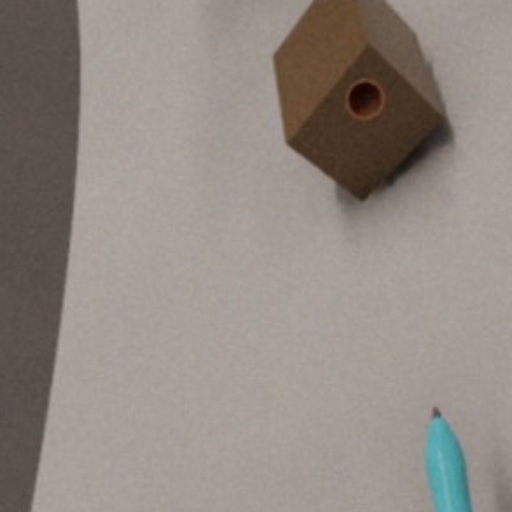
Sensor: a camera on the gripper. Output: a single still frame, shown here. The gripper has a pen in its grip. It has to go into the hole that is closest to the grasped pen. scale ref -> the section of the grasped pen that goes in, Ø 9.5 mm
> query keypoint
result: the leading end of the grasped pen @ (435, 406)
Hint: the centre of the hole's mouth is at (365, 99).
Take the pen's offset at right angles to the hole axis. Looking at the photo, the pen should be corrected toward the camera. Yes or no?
No

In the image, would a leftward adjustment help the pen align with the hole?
No

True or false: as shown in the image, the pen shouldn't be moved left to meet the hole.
True

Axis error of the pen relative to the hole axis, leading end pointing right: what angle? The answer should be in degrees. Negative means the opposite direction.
3
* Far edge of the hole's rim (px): (369, 116)
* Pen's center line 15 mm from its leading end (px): (443, 456)
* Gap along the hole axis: 141 mm
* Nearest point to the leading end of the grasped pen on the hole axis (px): (445, 425)
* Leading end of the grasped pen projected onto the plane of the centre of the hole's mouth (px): (354, 74)
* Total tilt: 5°
